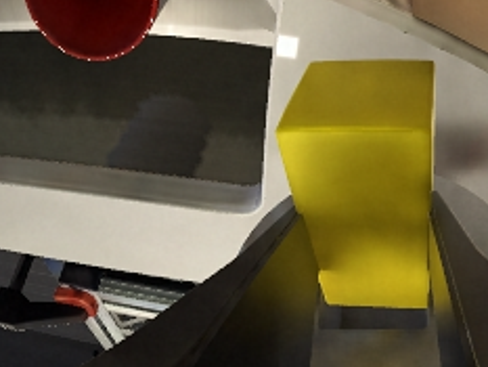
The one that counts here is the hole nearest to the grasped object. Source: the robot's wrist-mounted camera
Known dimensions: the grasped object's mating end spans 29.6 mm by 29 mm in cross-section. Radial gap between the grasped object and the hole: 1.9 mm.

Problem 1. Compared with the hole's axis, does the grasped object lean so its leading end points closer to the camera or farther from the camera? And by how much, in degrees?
4.9° closer
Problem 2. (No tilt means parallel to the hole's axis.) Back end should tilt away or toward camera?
toward
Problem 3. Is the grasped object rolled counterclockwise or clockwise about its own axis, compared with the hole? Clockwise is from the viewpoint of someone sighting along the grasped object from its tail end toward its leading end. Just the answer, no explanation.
clockwise
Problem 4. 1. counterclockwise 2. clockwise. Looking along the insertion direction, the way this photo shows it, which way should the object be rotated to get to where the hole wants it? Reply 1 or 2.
1
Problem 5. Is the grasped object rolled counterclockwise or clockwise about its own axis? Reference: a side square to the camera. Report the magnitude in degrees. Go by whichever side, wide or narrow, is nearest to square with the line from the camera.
12.6° clockwise
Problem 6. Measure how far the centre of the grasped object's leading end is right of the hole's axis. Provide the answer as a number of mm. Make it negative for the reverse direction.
3.1
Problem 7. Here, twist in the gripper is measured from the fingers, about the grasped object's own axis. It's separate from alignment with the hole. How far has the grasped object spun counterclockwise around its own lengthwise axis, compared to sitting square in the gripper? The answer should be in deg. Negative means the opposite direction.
-5.0
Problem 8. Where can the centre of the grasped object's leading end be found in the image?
x=382, y=266
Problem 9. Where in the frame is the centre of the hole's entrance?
x=374, y=281
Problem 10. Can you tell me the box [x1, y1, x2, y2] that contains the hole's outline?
[317, 237, 429, 329]
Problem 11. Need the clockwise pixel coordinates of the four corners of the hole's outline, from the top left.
x=326, y=239, x=426, y=237, x=429, y=328, x=317, y=329
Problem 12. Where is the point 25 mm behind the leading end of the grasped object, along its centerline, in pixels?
x=373, y=207
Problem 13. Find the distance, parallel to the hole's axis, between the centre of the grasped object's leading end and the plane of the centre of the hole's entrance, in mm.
8.4 mm
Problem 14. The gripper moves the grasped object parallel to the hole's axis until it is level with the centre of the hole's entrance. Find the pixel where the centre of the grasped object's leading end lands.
x=384, y=280
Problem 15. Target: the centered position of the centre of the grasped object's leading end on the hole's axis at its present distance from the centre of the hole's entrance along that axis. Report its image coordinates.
x=371, y=267
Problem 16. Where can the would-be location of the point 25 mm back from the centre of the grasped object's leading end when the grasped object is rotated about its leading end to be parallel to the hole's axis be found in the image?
x=374, y=214
